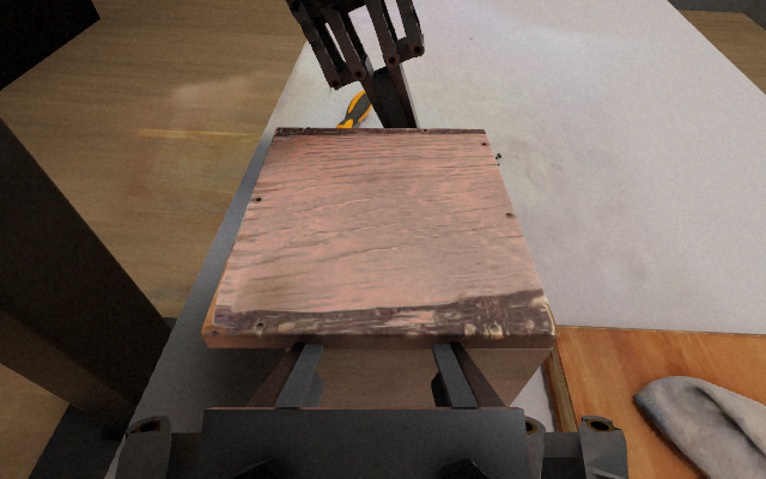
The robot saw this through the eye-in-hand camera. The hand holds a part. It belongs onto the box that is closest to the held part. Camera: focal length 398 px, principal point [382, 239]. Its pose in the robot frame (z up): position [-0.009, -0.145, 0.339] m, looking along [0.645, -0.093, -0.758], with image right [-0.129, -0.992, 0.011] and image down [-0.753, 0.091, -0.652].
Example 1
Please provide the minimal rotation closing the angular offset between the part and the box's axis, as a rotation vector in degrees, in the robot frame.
[-1, -5, 0]
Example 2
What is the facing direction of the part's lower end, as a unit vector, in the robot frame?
[-0.08, 0.01, -1.00]
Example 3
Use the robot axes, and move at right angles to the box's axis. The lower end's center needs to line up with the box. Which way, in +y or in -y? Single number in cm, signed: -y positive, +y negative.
2.4
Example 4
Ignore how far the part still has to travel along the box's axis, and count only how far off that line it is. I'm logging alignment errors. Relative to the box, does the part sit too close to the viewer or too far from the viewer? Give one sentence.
It sits too close to the viewer.
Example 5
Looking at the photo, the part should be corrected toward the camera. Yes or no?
No
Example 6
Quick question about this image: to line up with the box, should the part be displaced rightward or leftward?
It should be displaced rightward.
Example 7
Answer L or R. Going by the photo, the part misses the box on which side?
L
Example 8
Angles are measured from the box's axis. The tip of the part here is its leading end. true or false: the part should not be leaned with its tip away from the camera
false
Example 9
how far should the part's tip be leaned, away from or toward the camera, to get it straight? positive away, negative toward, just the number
+5°
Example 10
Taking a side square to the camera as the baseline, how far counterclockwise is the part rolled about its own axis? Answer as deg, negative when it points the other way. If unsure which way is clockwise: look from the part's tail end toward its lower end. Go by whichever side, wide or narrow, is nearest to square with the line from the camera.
0
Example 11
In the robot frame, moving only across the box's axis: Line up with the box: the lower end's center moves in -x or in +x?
+x
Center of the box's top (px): [411, 234]
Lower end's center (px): [380, 219]
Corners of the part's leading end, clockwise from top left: [279, 141], [481, 143], [551, 349], [207, 349]
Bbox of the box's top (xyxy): [283, 156, 554, 350]
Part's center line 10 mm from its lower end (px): [380, 206]
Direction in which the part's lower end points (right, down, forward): [-0.01, 0.71, 0.70]
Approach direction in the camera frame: [-0.01, 0.65, 0.76]
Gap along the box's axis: 3.8 cm
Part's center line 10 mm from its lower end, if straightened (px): [380, 207]
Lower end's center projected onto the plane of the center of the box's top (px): [380, 259]
